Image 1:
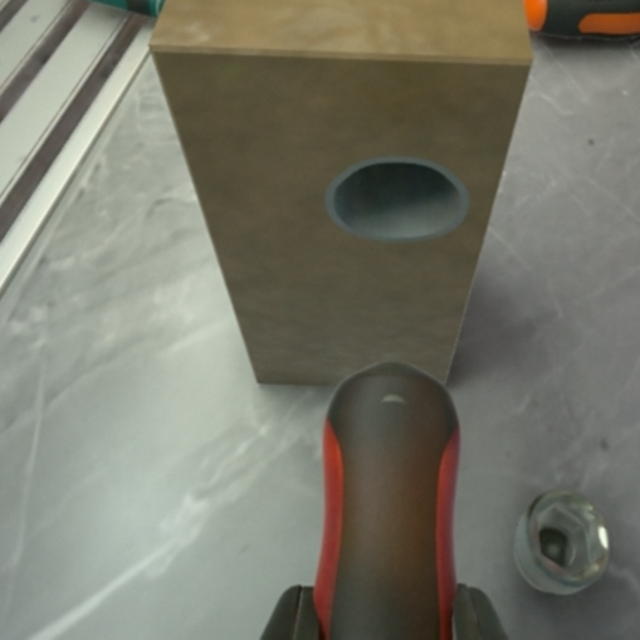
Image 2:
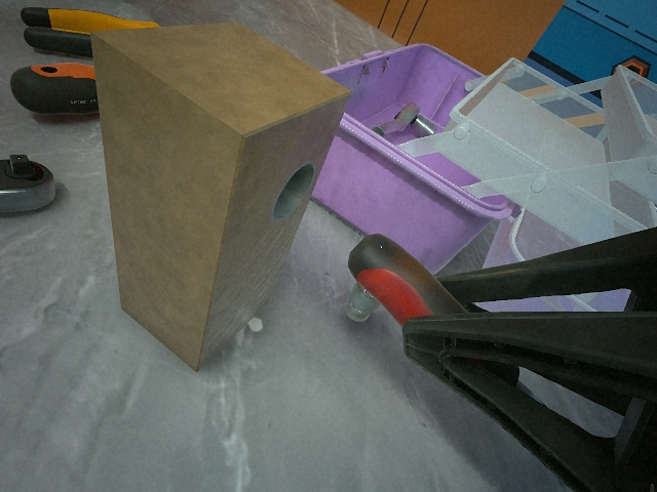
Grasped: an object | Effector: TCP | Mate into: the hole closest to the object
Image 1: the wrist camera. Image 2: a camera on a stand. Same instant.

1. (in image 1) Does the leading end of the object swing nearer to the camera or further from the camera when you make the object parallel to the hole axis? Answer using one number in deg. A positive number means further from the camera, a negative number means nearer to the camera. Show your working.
If it were straight, the object would be seen about 68° from end-on
It's seen about 80° from end-on
Its rear end leans 80 - 68 = 12° further from the camera, so its leading end points nearer to the camera
=> 12
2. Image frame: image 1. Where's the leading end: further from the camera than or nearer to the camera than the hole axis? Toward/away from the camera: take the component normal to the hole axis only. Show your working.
Image 1: leading end at [394, 367], hole at [397, 203]
Image 2: leading end at [358, 243], hole at [294, 192]
Let g be the gap along the axis, d the offset away from image 1's camera, and s the offset to the right in image 1
s ≈ -0.2 mm
In image 1 it looks 24.9 mm out along the axis: 0.81 g + 0.58 d = 24.9
In image 2 it looks 1.9 mm across the axis (down is positive): 0.75 d - 0.66 s = 1.9
Solving: g = 29.1 mm, d = 2.4 mm
=> Further
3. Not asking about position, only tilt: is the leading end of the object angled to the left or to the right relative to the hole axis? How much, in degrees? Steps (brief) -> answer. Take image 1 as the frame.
Leading end at [394, 367]
30 mm back along its center line: [385, 602]
If it were straight, that would be at [390, 603]
The difference has a component of 6.1 px to the left
At about 7.86 px/mm, that's 6.1 / 7.86 = 0.8 mm
Its rear end leans asin(0.8 / 30) = 2° that way, so its leading end points to the right
=> 2° right
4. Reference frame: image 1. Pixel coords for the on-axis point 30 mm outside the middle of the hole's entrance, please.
[395, 367]
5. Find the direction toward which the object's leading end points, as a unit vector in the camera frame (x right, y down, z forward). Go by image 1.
[0.05, -0.88, 0.47]
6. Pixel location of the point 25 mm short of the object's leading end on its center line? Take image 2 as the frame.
[409, 294]
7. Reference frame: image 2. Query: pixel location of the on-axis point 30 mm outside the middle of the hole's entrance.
[363, 240]
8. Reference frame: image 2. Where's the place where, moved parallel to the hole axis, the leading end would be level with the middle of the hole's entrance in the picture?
[292, 197]
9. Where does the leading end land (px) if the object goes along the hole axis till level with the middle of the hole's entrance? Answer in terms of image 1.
[396, 211]
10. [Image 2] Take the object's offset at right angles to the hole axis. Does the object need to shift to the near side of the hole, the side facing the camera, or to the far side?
near
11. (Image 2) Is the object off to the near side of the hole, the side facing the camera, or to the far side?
far
